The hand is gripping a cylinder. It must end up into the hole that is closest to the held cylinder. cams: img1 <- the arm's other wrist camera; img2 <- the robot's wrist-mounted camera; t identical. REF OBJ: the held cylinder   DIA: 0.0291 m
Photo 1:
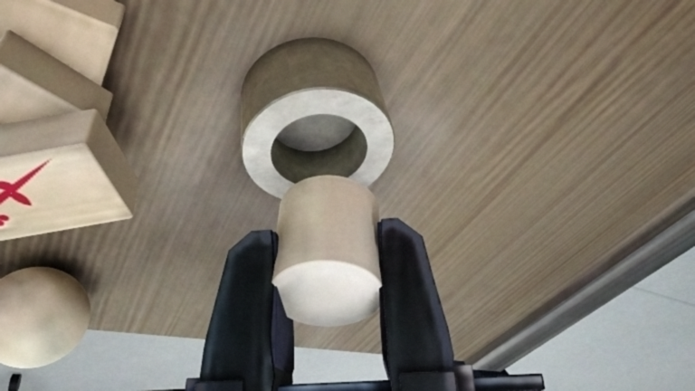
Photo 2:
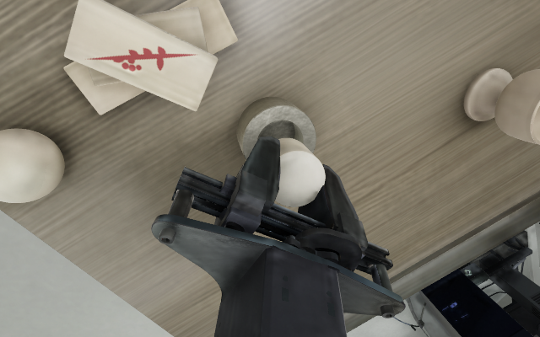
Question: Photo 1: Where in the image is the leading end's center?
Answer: (329, 211)
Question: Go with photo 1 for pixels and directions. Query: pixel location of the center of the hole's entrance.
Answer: (319, 152)
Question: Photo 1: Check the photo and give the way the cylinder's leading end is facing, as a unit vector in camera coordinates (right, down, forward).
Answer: [0.00, -0.70, 0.71]
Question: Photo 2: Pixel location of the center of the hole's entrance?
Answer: (280, 143)
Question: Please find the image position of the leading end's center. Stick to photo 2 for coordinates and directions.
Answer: (285, 162)
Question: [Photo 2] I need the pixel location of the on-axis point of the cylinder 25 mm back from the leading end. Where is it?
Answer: (294, 176)
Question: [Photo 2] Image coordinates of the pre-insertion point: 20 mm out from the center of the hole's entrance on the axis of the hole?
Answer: (289, 155)
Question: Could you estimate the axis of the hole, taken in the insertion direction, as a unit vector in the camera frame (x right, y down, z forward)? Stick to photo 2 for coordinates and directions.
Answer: [-0.22, -0.40, 0.89]
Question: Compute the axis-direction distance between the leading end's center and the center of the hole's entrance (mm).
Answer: 20.3 mm
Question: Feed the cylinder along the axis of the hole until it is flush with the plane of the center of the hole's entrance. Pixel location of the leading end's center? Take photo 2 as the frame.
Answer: (276, 150)
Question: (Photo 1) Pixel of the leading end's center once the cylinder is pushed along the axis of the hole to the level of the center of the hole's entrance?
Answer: (321, 163)
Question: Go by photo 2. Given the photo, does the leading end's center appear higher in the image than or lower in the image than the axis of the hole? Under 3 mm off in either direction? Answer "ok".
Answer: lower
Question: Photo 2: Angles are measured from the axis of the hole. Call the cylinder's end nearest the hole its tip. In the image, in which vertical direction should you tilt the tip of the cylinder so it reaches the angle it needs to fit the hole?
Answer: Up
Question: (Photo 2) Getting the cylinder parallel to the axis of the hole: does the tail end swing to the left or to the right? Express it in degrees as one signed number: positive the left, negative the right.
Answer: -6
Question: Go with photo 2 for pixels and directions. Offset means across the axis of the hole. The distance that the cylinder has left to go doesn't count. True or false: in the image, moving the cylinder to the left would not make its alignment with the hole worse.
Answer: False
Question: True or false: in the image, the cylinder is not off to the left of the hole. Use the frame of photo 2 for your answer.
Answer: False
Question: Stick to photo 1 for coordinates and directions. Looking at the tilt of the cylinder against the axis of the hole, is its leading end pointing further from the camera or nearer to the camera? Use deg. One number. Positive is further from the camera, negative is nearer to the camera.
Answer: 3
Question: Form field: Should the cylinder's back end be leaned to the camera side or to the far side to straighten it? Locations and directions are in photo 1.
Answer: The back end should be leaned 3° to the far side.
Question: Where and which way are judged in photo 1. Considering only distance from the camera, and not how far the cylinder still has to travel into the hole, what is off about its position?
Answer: It is too far from the camera
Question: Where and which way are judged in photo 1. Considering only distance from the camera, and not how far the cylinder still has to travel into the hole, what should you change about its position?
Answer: Move it closer to the camera
